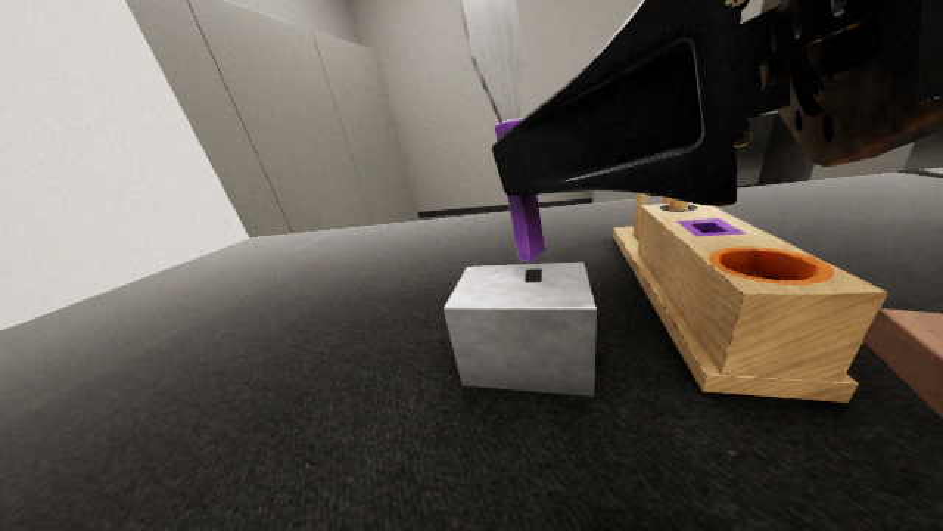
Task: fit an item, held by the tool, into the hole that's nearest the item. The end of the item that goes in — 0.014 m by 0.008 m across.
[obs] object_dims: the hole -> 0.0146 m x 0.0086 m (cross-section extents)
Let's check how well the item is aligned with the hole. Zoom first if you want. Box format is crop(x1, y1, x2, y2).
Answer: crop(460, 170, 610, 320)
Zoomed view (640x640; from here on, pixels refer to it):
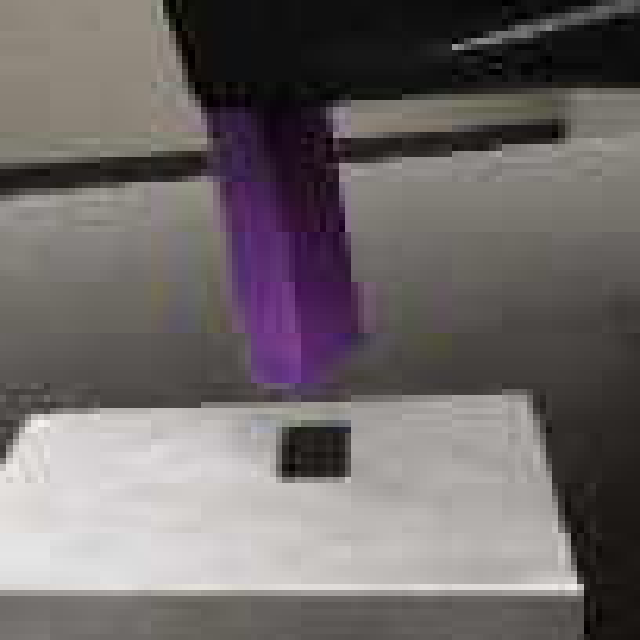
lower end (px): x=309, y=368
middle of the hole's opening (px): x=313, y=450
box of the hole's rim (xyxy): [273, 422, 350, 481]
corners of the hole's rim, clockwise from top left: x=281, y=425, x=350, y=422, x=349, y=479, x=273, y=481
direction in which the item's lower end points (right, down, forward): [0.23, 0.90, 0.36]
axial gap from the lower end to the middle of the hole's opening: 10.8 mm
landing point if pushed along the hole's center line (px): x=315, y=449
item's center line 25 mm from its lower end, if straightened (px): x=293, y=159

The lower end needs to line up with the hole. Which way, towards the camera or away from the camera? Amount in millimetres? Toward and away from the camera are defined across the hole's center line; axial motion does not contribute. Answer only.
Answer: towards, 0.2 mm

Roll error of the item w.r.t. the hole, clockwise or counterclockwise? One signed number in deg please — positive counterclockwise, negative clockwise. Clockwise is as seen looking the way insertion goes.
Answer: -27

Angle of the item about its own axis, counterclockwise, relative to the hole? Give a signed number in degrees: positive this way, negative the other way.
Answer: -27

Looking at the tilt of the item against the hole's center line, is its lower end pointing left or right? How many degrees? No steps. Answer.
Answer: right, 4 degrees

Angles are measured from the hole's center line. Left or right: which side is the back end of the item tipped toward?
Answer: Left
